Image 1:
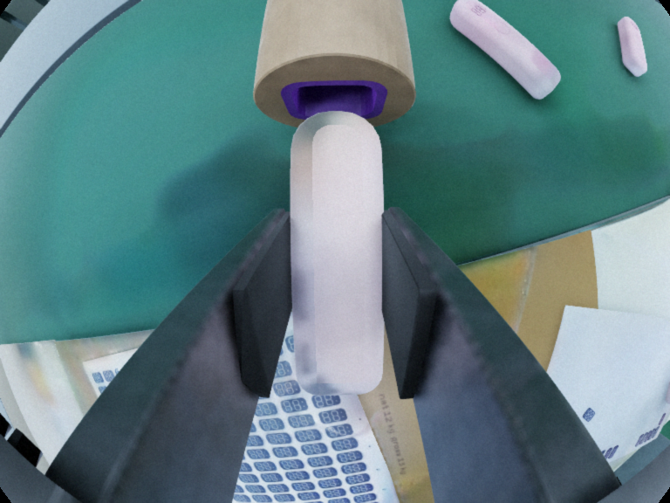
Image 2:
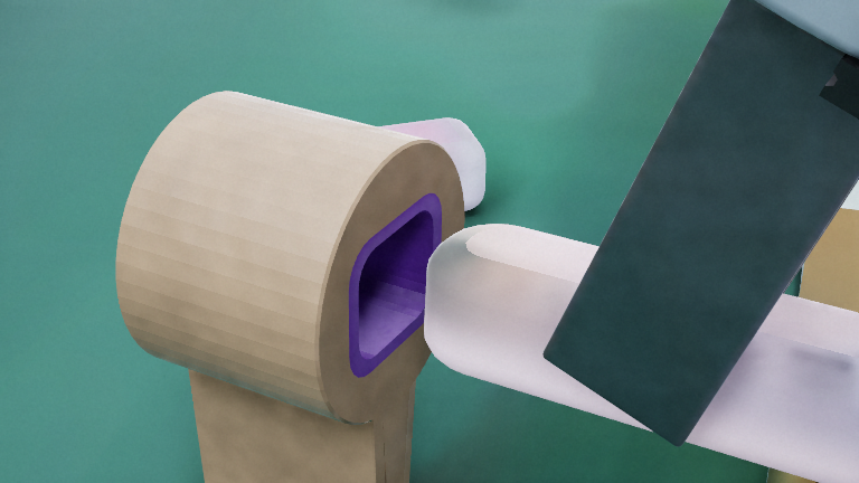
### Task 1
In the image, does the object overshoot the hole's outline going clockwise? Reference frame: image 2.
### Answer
Yes.
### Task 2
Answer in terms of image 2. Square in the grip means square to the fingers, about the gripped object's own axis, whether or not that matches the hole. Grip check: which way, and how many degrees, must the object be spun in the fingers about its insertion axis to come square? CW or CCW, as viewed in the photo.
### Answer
CCW 4°
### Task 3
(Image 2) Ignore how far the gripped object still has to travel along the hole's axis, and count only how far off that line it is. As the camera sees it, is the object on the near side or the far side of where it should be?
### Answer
the near side
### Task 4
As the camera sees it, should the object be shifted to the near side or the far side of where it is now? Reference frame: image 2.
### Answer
the far side
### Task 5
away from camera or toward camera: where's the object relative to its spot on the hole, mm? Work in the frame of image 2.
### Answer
toward camera, 1.3 mm
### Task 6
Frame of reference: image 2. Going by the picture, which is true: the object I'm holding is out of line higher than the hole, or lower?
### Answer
higher
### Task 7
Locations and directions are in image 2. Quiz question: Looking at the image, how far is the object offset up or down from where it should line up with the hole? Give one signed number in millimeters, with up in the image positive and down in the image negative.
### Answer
+2.4 mm
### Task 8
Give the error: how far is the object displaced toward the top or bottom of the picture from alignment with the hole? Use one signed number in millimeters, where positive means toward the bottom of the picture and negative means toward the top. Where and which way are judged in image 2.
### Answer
-2.4 mm
